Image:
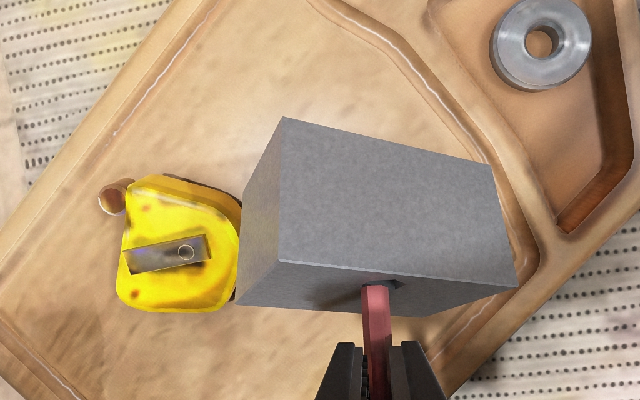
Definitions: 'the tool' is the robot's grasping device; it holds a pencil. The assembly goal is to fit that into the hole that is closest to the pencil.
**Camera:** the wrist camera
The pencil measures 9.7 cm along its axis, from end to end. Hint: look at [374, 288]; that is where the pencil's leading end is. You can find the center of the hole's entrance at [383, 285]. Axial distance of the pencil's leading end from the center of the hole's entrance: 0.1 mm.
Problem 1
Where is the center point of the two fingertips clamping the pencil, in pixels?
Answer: [380, 389]

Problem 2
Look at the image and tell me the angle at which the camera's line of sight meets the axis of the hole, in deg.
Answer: 75

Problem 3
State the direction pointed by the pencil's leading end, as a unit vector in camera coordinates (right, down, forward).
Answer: [-0.01, -0.90, 0.43]

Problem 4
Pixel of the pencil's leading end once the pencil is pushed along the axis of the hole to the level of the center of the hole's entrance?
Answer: [374, 288]

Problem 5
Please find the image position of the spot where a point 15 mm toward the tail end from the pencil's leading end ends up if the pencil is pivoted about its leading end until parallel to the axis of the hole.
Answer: [378, 344]

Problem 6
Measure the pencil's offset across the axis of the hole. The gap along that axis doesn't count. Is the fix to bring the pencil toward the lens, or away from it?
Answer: Toward the lens, 2.2 mm.

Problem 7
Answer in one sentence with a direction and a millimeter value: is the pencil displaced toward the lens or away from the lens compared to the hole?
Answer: It is displaced 2.2 mm away from the lens.

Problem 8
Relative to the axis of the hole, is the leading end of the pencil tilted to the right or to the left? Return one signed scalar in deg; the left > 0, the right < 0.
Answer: -1

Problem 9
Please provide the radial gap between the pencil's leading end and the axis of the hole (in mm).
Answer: 3.3
